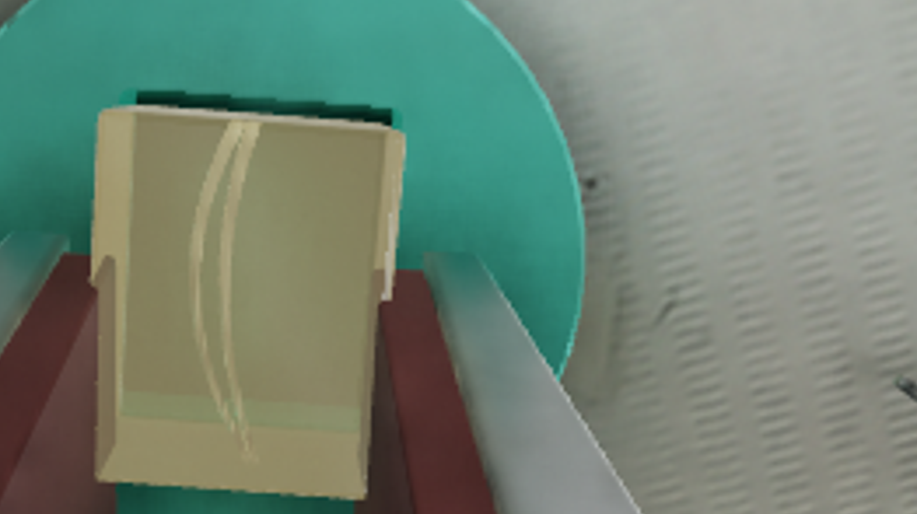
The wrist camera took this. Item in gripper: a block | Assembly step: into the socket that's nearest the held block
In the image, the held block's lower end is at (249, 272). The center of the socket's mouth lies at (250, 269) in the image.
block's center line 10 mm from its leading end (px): (242, 298)
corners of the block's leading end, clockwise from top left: (132, 104), (388, 123), (361, 433), (117, 415)
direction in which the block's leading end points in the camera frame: [0.00, -0.17, 0.98]
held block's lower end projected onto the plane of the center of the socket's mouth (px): (251, 266)

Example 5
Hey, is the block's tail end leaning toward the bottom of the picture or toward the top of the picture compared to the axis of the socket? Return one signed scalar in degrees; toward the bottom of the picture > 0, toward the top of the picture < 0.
-1

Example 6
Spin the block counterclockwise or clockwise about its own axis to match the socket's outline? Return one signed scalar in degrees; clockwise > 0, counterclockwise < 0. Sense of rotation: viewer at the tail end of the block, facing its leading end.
0

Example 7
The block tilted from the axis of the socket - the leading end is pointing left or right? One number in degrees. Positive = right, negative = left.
0

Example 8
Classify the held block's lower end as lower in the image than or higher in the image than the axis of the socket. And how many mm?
0.2 mm higher

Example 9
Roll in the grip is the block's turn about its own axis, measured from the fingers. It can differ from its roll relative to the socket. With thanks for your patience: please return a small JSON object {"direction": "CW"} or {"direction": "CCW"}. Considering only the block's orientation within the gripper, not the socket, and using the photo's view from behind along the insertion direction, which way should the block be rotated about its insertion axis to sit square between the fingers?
{"direction": "CCW"}

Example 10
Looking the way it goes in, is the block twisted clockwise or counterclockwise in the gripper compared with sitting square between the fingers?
It's twisted clockwise in the gripper.
